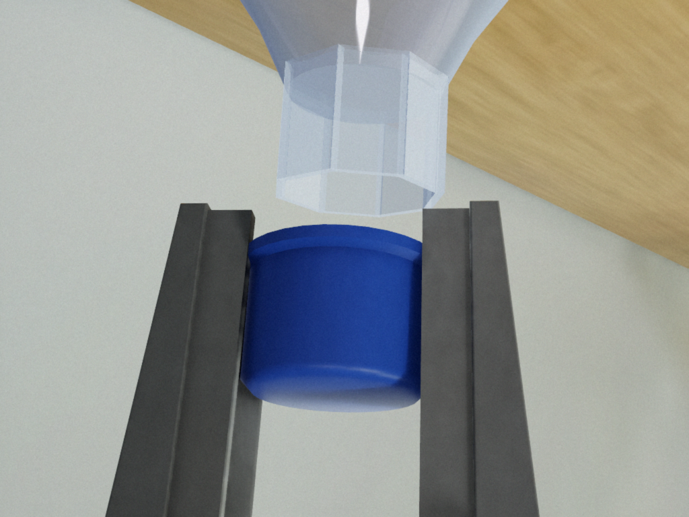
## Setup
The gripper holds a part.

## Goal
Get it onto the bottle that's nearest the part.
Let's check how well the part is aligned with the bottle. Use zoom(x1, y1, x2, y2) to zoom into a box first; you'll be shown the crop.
zoom(180, 107, 590, 517)
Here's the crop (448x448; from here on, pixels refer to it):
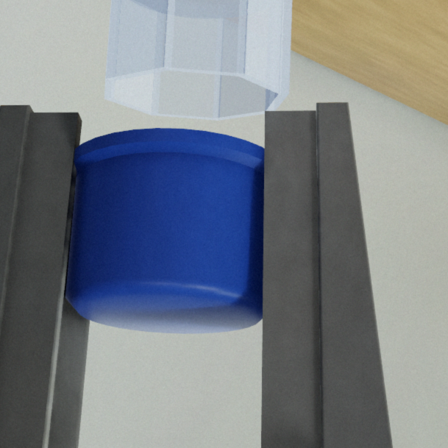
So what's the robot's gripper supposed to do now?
Tilt the part's rear end 10 degrees away from the viewer, pivoting on its leading end. Move the part 1.9 mm to the right and 11.9 mm toward the viewer. Then guide it straight on.
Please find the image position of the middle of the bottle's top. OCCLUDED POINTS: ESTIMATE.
(193, 96)
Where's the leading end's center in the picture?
(175, 171)
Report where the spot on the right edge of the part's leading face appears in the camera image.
(283, 176)
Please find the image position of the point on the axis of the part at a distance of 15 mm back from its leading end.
(171, 263)
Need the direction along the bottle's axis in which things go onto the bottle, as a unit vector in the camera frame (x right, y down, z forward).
[0.06, -0.98, 0.20]
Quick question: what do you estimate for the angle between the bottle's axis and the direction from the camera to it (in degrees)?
74
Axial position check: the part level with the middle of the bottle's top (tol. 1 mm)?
no
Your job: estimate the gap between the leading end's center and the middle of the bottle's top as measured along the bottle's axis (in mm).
8.9
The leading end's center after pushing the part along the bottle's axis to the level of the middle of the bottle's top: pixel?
(179, 116)
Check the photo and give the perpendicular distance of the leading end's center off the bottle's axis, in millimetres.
12.1
